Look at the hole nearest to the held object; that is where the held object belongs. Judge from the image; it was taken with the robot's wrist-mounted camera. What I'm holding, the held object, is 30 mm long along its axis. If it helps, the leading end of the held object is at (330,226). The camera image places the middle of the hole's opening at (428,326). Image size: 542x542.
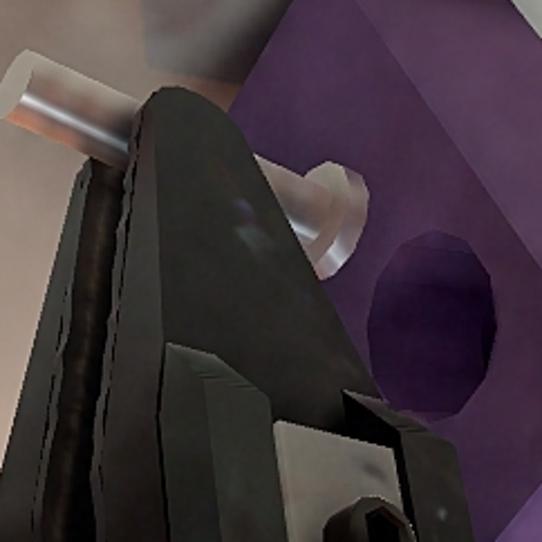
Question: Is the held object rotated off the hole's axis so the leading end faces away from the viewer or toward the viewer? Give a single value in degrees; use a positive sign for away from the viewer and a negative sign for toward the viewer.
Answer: -6

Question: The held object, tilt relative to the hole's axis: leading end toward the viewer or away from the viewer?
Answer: toward

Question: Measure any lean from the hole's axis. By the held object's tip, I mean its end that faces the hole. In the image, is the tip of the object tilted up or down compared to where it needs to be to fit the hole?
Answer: down

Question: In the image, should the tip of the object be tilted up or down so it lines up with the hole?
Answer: up

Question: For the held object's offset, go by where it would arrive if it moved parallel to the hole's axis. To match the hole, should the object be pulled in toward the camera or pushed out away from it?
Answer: Pulled in

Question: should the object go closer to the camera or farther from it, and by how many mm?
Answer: closer to the camera, 6.7 mm
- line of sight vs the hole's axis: 48 degrees
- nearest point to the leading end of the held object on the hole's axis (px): (372,321)
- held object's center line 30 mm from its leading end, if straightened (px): (7,182)
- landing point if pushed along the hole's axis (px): (386,233)
